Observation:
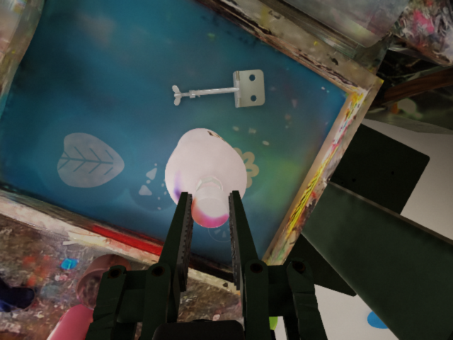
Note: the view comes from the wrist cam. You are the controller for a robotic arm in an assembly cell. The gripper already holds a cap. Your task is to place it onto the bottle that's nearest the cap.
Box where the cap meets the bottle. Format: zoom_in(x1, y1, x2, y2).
zoom_in(170, 130, 270, 230)
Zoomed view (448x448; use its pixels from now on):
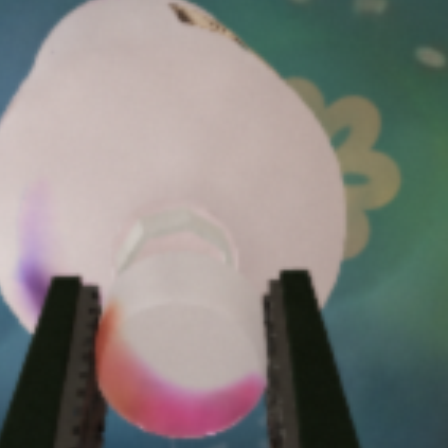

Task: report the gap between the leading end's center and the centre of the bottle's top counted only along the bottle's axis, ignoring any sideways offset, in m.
0.0174 m

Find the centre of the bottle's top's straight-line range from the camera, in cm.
21.7 cm

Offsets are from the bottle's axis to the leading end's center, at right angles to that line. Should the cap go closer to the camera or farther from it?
Closer

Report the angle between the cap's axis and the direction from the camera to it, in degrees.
27.0°

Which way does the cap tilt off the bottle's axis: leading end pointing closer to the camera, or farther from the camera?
closer

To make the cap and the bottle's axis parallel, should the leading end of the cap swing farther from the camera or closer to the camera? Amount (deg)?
farther, 6.9°

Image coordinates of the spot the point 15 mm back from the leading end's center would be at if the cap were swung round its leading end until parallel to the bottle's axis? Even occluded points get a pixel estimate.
(190, 355)

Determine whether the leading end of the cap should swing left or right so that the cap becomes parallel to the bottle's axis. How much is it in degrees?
left, 6.8°

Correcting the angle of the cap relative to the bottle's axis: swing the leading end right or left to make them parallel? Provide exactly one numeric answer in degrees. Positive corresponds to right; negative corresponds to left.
-6.8

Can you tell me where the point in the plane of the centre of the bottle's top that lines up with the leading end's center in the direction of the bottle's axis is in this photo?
(176, 293)

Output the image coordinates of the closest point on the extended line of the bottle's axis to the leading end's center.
(186, 312)

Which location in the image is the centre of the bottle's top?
(179, 282)

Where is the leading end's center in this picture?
(183, 324)

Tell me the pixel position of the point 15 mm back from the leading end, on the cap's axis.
(181, 368)
